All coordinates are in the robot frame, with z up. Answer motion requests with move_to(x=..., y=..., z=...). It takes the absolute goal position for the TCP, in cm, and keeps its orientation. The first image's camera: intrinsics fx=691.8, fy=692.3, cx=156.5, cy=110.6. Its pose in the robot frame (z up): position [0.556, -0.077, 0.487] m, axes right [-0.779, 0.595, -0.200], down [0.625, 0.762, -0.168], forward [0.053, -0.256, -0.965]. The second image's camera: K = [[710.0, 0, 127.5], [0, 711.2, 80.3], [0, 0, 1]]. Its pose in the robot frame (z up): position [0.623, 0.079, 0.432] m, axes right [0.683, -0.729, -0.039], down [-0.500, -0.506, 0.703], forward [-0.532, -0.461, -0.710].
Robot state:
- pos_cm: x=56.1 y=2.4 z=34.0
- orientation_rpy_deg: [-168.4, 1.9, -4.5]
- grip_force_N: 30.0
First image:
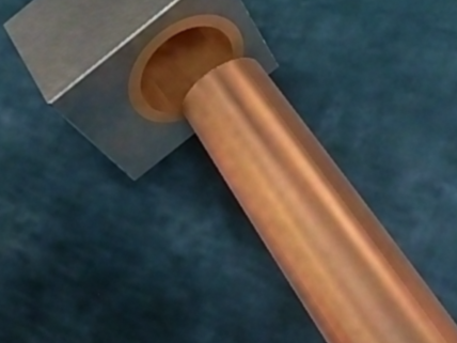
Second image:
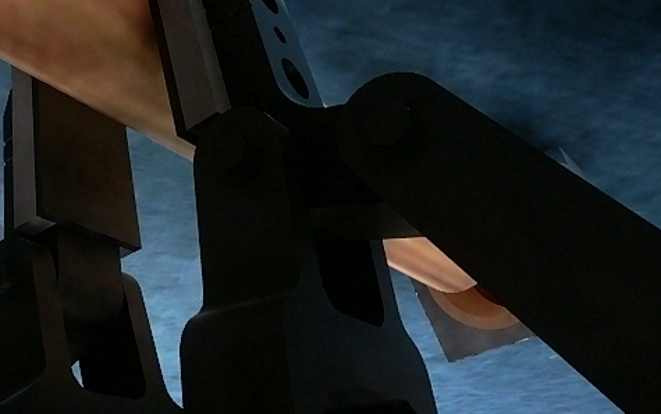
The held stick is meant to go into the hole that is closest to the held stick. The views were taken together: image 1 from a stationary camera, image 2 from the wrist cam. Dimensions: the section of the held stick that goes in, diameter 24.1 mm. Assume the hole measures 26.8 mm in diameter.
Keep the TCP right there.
move_to(x=56.1, y=2.4, z=34.0)
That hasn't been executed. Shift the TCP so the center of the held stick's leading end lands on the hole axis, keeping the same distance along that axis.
move_to(x=56.5, y=2.1, z=34.6)
